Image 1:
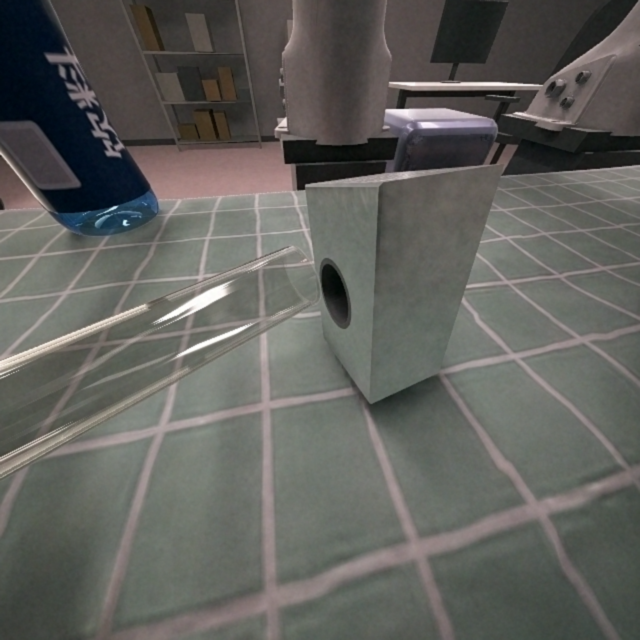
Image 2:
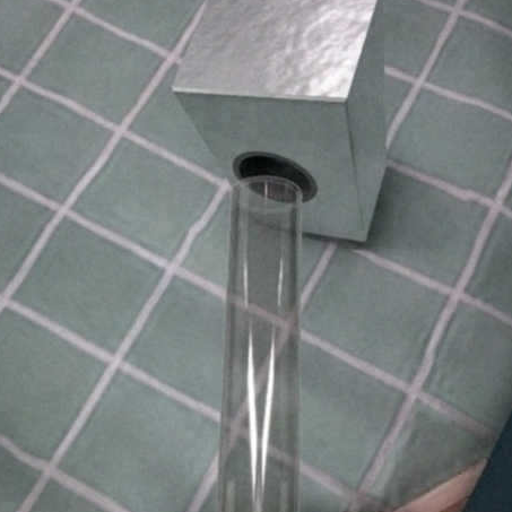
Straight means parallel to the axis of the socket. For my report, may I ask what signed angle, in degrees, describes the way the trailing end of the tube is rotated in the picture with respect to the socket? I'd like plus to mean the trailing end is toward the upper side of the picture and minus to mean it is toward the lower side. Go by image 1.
-11°

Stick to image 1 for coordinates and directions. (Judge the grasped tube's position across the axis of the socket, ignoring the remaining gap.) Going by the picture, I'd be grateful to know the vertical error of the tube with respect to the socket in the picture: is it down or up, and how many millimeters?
Up, 9 mm

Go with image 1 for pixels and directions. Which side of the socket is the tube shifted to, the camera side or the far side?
The camera side, 9 mm.

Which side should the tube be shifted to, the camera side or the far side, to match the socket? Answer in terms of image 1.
The far side, 9 mm.

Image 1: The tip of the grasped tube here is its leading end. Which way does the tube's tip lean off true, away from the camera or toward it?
Away

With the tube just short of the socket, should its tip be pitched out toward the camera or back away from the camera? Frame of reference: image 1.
Out toward the camera

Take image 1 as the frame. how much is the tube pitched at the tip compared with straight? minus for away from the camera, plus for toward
-12°
